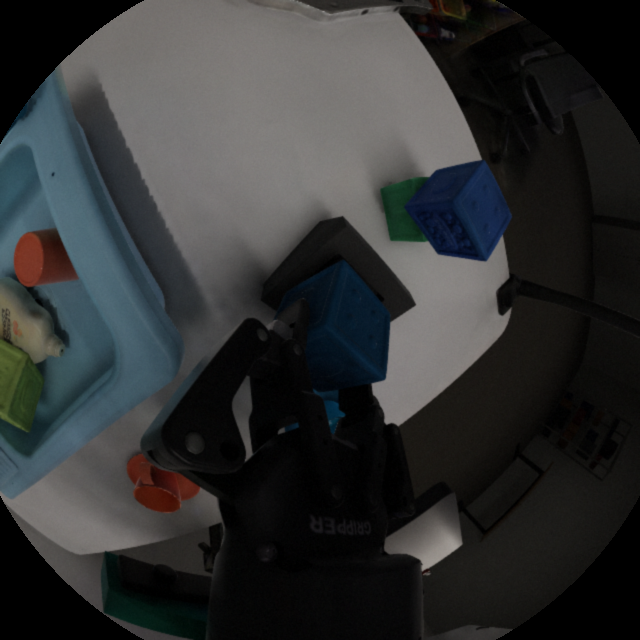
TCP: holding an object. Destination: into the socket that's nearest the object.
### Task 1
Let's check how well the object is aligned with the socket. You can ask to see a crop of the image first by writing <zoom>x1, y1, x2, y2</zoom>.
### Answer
<zoom>240, 210, 440, 410</zoom>
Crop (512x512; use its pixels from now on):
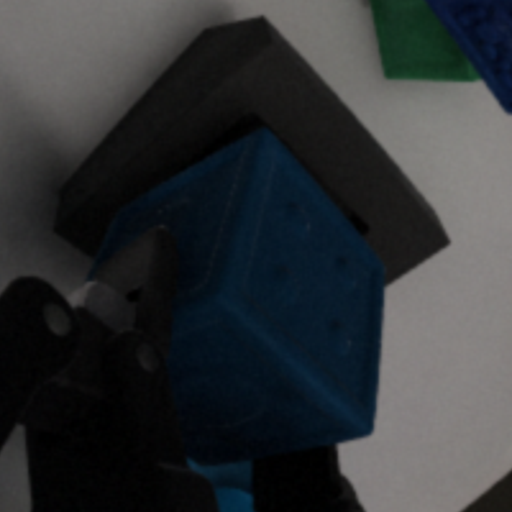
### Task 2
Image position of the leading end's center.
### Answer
(251, 235)
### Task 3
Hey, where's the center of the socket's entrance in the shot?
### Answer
(243, 228)
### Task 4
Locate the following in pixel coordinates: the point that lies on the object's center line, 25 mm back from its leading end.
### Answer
(233, 304)
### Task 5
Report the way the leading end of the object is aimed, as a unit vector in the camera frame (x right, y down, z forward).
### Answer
[0.22, -0.74, 0.63]
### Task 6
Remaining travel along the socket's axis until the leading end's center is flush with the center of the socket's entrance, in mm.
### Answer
12 mm
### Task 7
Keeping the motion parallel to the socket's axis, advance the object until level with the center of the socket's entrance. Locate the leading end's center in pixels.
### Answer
(246, 208)
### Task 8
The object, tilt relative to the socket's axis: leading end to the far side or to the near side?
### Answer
near side
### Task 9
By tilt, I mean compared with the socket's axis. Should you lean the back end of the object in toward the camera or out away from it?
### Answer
toward
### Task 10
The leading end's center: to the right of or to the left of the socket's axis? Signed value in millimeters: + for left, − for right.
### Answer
-2
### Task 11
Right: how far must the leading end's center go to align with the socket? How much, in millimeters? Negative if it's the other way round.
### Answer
-2
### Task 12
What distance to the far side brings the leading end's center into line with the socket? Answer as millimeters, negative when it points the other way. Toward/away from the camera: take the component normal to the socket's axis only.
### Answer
7
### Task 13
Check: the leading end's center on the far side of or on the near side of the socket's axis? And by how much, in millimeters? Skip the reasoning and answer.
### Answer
7 mm to the near side
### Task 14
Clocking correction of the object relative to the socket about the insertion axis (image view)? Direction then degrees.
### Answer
CCW 2 deg
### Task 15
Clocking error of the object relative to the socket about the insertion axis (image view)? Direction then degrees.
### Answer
CW 2 deg
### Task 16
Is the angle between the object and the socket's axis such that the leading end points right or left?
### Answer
right
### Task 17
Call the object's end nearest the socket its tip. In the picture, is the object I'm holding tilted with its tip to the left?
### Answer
No
